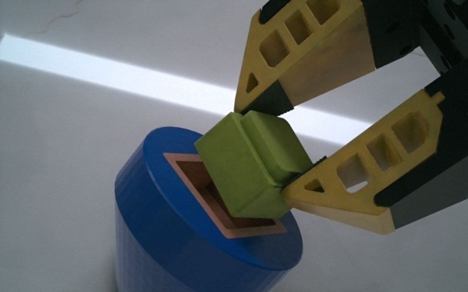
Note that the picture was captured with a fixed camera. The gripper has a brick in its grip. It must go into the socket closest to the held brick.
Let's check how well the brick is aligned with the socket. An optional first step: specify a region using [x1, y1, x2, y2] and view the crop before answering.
[120, 70, 310, 260]
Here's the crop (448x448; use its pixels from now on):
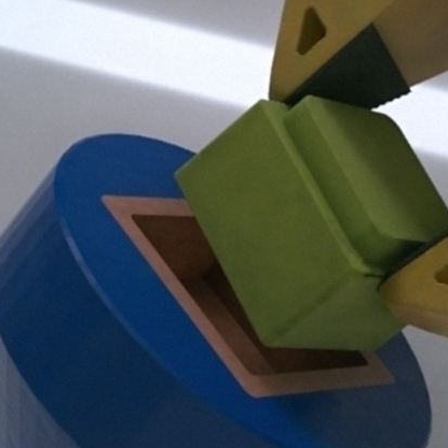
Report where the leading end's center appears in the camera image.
[276, 264]
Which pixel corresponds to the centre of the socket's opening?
[252, 291]
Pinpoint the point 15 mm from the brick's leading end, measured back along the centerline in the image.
[344, 208]
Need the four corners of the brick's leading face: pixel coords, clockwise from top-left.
[170, 172], [287, 191], [376, 351], [262, 347]
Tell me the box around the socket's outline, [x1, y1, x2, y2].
[127, 213, 371, 376]
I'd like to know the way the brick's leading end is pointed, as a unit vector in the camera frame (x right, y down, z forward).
[-0.70, 0.59, 0.41]
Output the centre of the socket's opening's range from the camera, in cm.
29.1 cm
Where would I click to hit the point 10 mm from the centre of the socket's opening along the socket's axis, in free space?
[290, 247]
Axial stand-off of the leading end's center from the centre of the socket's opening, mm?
6.1 mm
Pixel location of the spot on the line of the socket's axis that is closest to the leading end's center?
[275, 264]
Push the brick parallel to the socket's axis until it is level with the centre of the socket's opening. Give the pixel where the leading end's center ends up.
[252, 291]
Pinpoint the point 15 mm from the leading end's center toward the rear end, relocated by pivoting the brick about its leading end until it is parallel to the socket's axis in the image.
[334, 196]
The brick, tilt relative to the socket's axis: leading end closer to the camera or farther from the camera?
Farther
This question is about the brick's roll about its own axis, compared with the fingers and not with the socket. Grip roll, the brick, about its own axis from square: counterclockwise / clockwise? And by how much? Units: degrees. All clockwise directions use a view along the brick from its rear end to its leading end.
1 deg clockwise
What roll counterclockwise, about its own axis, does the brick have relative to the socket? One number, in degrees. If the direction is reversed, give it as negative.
-3
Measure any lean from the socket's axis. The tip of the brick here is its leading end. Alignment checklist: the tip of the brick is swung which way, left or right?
left
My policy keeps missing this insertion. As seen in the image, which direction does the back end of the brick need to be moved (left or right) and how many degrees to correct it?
Left, 9 degrees
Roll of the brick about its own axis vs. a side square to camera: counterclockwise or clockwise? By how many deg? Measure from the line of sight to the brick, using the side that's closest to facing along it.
24 deg clockwise
